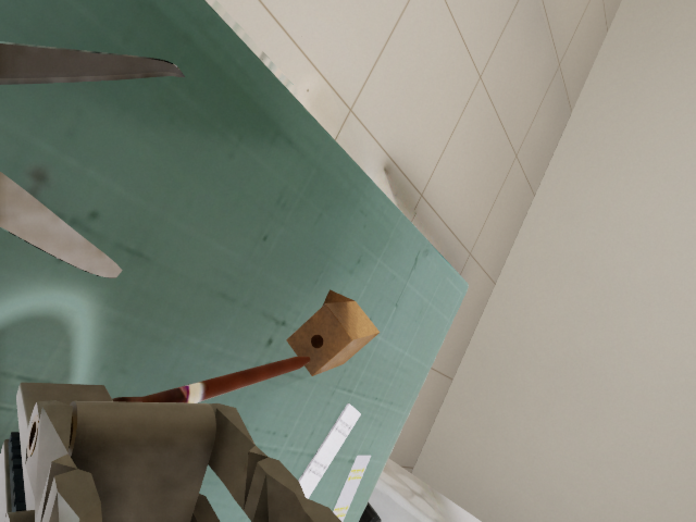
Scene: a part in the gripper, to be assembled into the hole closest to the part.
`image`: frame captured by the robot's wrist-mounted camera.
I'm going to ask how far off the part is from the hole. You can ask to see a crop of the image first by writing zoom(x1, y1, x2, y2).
zoom(250, 310, 360, 420)
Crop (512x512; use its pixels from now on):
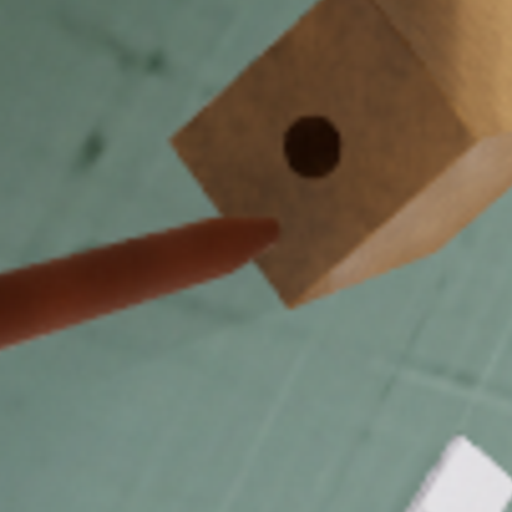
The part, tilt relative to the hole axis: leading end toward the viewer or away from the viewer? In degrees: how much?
1° away
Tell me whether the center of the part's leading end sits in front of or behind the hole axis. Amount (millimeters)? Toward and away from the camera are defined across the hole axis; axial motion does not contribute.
3.0 mm behind
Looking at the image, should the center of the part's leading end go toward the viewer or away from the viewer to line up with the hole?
toward
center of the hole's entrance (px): (312, 147)
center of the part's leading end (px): (267, 231)
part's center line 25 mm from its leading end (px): (162, 265)
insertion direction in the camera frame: [0.37, 0.05, 0.93]
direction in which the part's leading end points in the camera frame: [0.36, 0.05, 0.93]
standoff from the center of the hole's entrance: 10.8 mm
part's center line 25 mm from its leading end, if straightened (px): (160, 265)
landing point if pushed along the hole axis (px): (308, 219)
